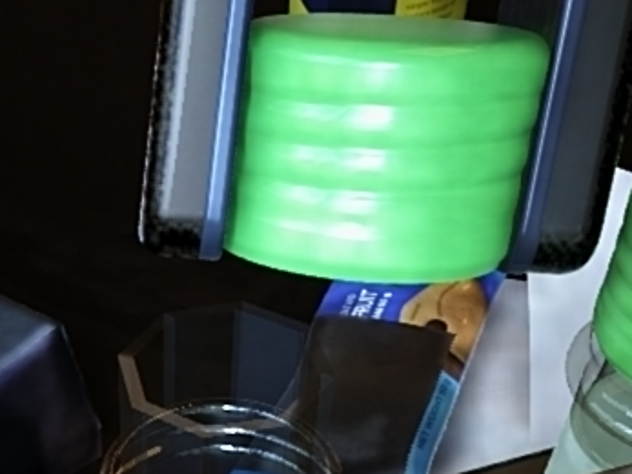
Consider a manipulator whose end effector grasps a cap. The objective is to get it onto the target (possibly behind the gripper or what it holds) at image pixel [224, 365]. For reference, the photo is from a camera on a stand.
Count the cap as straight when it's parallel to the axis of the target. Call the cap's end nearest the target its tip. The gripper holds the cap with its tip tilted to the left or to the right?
The tip is tilted to the left.
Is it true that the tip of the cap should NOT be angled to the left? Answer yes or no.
yes
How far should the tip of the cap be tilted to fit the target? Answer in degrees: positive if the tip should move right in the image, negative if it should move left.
+3°
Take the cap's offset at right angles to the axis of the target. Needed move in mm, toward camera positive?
3 mm
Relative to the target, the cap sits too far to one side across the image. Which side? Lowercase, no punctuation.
right
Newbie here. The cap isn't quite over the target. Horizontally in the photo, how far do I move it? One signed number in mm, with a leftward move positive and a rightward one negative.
+11 mm
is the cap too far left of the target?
no
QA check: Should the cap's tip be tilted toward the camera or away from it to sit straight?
The tip should be tilted 21° away from the camera.
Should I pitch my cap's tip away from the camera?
Yes.
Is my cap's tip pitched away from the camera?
No.
